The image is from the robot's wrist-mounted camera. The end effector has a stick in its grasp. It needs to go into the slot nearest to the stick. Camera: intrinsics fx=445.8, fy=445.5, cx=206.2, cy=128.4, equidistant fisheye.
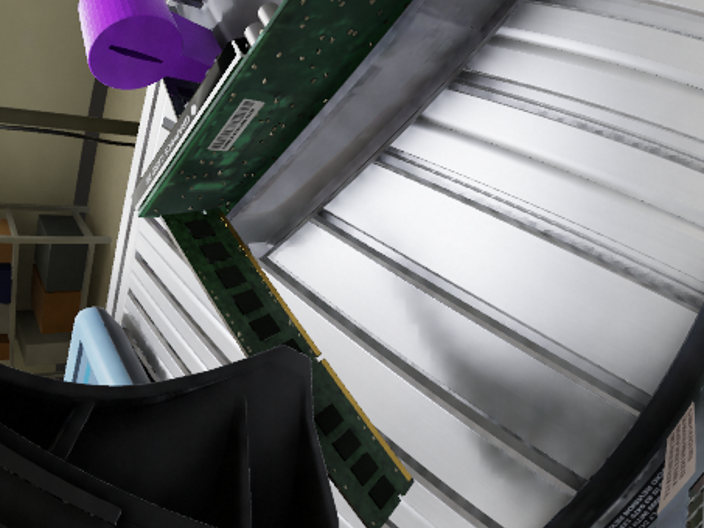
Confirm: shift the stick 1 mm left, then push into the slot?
Not yet. Swing the stick's rear end 12° left, pivoting on its leading end. Then make that move, and guide it straight in.
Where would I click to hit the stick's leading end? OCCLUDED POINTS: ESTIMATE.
(191, 212)
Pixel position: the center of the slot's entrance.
(136, 54)
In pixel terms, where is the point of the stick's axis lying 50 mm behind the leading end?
(262, 320)
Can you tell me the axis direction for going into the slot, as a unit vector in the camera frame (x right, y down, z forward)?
[-0.31, -0.74, 0.60]
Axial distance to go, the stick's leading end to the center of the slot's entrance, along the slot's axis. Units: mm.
95 mm
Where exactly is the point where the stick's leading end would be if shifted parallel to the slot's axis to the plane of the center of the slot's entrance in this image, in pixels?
(138, 54)
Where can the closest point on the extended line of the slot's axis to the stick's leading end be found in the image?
(189, 212)
